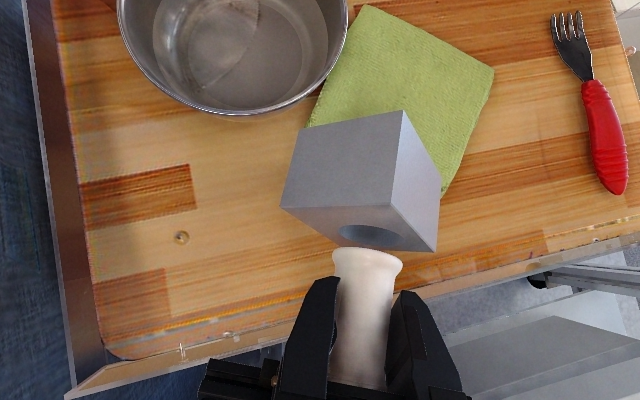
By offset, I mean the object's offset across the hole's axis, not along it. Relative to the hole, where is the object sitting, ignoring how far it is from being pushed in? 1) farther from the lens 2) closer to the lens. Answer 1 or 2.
2
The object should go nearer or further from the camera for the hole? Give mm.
Further, 7.9 mm.
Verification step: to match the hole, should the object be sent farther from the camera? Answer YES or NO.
YES
